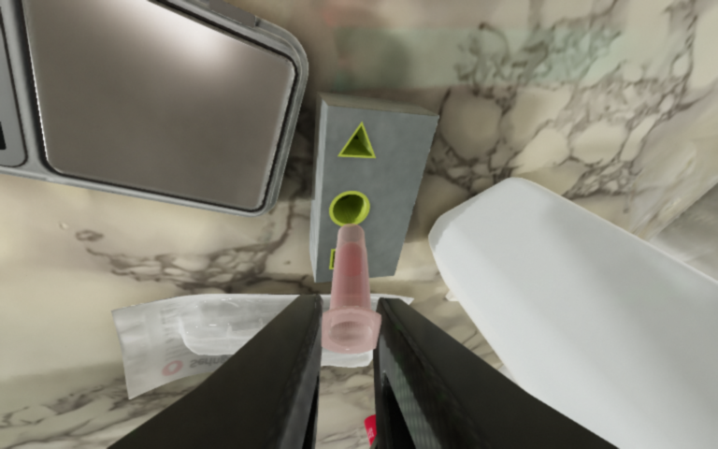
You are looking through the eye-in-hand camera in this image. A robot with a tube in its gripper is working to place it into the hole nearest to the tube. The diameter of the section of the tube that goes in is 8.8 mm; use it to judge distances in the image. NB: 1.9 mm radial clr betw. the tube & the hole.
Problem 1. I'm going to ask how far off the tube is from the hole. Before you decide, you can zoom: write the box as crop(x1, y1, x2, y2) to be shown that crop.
crop(260, 130, 470, 340)
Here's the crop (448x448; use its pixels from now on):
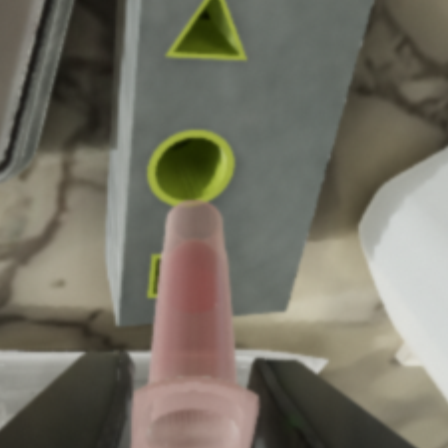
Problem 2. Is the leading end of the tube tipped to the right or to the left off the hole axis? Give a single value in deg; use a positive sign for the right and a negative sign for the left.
13.3
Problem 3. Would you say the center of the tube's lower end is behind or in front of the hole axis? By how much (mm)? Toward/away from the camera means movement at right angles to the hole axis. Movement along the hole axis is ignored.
in front, 5.1 mm
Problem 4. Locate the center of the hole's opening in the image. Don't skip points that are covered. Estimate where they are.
(191, 169)
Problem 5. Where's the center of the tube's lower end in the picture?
(194, 222)
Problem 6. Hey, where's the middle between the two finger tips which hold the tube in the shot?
(190, 408)
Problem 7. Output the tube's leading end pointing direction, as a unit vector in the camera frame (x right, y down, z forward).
[-0.02, -0.58, 0.81]
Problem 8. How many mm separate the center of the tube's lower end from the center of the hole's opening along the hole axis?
19.9 mm
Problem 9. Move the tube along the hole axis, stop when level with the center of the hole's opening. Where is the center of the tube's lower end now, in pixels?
(166, 152)
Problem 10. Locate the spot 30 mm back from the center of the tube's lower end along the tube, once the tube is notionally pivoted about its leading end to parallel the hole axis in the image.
(265, 401)
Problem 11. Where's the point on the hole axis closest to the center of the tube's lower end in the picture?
(223, 240)
